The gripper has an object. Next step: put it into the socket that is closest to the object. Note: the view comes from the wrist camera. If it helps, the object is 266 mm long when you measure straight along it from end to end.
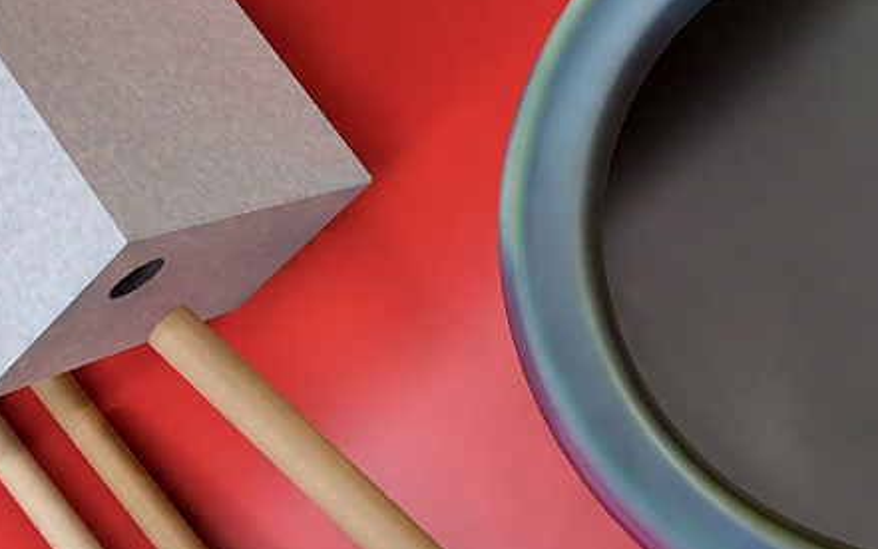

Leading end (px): (165, 322)
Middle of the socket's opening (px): (136, 279)
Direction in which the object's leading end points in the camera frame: [-0.73, -0.64, 0.24]
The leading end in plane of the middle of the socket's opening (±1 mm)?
No
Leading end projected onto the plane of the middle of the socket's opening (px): (141, 287)
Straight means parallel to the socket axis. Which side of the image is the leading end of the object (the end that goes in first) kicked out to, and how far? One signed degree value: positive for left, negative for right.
11.1°
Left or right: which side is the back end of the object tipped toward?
Right
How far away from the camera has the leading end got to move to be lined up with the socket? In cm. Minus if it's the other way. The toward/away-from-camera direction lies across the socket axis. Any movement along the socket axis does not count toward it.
-0.5
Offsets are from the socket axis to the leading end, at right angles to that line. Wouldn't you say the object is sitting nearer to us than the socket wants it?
No
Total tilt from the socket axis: 11.3°
